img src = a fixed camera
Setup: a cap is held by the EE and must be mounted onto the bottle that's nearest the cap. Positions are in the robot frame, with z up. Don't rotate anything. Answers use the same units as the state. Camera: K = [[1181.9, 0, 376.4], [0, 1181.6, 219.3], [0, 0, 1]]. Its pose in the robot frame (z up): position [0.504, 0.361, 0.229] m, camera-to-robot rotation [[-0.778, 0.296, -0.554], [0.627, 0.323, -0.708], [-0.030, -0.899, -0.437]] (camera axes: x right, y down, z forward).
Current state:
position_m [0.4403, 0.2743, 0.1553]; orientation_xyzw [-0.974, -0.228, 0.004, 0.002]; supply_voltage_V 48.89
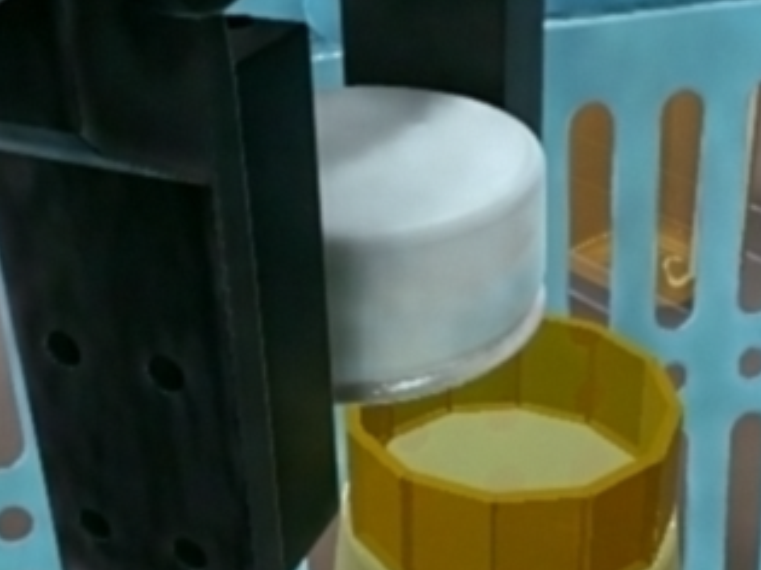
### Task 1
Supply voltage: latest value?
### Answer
48.89 V
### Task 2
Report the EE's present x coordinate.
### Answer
0.4403
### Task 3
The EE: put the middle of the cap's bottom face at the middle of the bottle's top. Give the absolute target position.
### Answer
[0.4352, 0.2919, 0.1503]
